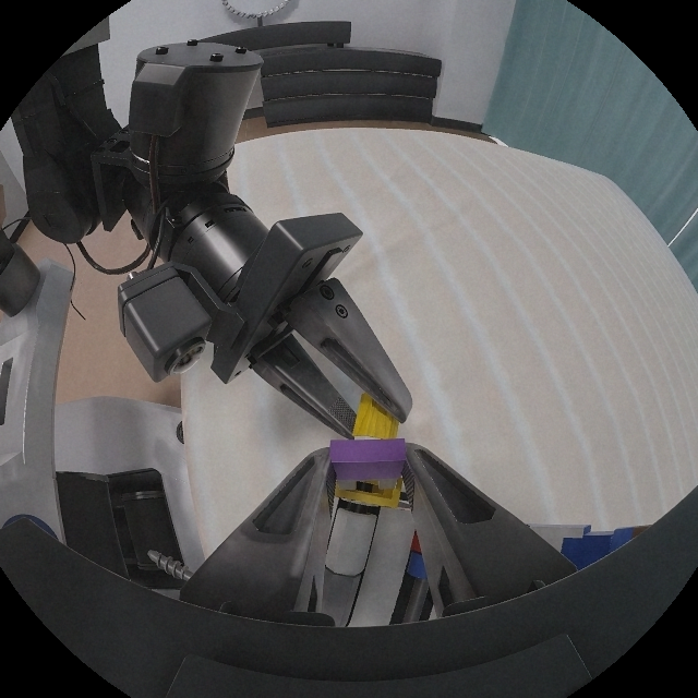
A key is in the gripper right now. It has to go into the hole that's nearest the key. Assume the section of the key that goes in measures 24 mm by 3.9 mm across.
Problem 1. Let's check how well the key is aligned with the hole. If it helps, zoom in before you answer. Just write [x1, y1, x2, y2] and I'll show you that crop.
[280, 420, 420, 560]
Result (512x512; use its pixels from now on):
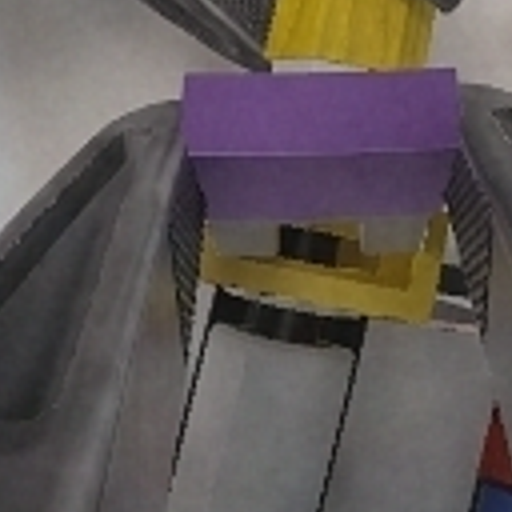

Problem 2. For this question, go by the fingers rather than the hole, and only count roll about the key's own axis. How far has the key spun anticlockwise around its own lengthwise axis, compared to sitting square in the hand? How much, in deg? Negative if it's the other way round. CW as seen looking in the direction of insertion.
-2

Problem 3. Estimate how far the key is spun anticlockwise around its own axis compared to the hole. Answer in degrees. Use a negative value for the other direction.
12

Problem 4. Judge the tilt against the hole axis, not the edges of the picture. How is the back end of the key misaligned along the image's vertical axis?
Tilted up

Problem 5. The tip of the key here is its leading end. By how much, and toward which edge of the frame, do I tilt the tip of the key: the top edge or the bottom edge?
18° toward the top edge

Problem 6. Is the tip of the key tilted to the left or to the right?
The tip is tilted to the right.

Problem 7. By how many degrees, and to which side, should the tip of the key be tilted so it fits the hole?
5° to the left
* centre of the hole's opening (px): [316, 247]
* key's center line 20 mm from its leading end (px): [319, 196]
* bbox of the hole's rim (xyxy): [213, 202, 418, 290]
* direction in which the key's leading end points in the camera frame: [0.05, 0.69, 0.72]

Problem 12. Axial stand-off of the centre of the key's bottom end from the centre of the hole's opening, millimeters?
Unclear when looking along the axis: about 0 to 15 mm. A side view would settle it.
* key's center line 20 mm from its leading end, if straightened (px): [339, 253]
